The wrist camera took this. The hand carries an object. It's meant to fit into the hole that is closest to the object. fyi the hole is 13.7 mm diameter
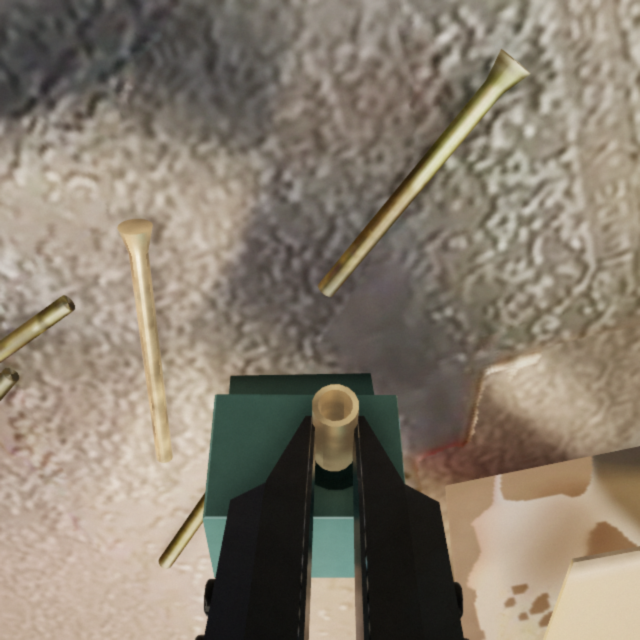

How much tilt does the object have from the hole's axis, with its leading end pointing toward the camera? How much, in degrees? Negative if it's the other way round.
-9

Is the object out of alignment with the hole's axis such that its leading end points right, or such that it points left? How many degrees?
right, 1 degree

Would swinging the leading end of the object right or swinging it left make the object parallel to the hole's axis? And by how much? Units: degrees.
left, 1 degree

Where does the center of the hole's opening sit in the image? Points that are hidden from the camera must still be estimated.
[334, 459]

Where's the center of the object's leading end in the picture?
[334, 451]

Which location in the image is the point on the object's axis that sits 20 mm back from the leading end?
[335, 406]

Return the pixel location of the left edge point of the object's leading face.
[313, 450]

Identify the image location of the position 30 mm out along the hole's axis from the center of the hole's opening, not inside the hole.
[340, 368]

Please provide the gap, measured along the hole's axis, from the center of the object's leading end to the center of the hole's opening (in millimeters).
2.7 mm

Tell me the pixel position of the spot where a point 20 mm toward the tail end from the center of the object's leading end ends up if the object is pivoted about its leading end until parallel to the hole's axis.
[337, 392]

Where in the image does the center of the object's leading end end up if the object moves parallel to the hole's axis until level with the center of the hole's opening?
[333, 458]
